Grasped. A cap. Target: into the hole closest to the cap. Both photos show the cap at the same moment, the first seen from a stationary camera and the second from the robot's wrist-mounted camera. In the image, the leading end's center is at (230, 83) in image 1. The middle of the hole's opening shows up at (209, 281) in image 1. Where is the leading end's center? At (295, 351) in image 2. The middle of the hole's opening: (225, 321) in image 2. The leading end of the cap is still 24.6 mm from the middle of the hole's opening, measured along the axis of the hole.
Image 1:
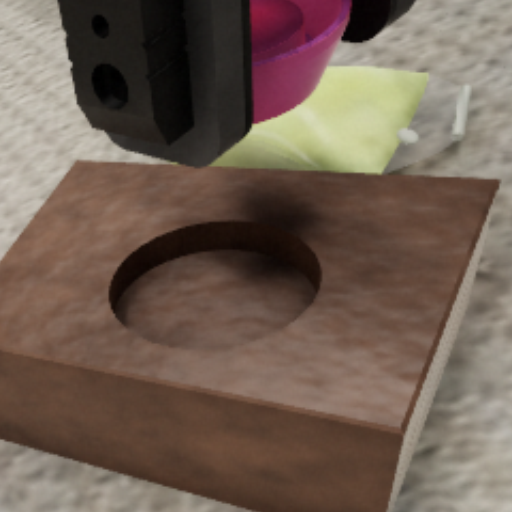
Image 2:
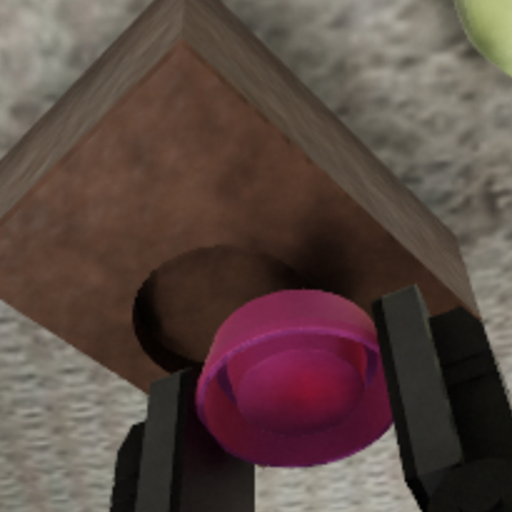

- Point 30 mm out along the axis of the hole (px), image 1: (204, 114)
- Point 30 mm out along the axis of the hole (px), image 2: (227, 444)
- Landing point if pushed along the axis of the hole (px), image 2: (286, 254)
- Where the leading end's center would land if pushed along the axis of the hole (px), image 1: (231, 215)

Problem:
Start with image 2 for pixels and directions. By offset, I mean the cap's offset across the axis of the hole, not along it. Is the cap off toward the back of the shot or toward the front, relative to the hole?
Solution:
Toward the front

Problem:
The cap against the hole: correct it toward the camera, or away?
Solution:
away

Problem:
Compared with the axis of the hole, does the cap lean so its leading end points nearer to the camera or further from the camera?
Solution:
Nearer

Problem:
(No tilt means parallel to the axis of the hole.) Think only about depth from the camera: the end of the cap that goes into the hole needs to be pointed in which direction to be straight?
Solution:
Away from the camera

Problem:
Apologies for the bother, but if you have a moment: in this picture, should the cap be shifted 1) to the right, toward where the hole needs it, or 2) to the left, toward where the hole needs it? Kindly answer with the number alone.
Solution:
2

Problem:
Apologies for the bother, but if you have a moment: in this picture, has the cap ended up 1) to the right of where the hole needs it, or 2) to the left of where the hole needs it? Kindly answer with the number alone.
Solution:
1

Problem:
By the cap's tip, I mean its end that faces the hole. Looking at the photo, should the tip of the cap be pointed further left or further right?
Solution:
It should be pointed further right.

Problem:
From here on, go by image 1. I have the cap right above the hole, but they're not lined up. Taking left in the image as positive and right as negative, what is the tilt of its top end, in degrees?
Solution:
-3°

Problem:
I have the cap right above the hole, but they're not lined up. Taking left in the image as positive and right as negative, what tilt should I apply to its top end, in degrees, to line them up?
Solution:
3°
